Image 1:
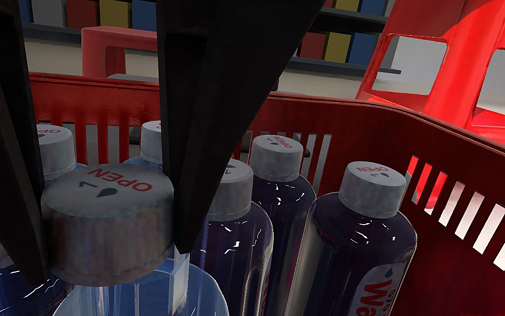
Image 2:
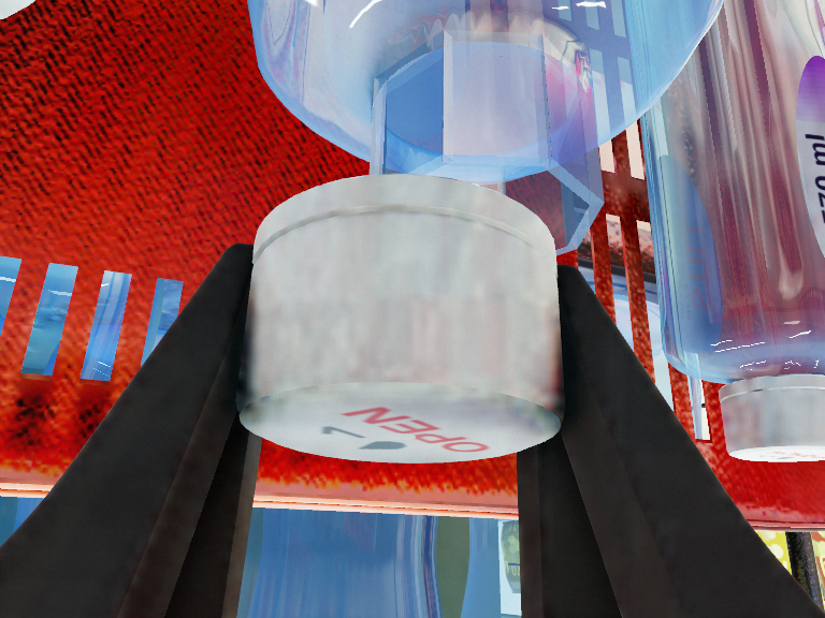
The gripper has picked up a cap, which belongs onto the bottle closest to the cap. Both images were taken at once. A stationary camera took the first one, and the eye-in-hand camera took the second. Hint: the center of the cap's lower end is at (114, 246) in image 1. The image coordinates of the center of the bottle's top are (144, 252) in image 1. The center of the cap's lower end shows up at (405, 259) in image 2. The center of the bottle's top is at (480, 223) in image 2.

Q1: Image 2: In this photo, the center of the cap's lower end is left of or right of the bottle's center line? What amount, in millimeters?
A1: left, 8.3 mm
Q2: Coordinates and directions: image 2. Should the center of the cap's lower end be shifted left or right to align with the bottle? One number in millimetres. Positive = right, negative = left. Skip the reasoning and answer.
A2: 8.3
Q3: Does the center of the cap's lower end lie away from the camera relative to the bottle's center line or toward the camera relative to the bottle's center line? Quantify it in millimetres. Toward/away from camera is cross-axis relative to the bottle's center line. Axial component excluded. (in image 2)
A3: toward, 0.4 mm
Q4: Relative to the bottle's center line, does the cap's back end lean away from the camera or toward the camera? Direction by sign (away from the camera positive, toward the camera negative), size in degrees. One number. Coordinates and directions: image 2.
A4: -1.4
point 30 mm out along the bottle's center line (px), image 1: (145, 161)
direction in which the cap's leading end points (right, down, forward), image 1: [-0.12, 0.93, 0.36]
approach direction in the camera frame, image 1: [-0.13, 0.92, 0.38]
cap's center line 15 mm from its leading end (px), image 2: (401, 391)
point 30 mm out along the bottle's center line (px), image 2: (487, 499)
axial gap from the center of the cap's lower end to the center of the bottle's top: 4.7 mm
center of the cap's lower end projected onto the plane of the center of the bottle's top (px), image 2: (406, 221)
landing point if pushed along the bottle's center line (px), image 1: (115, 259)
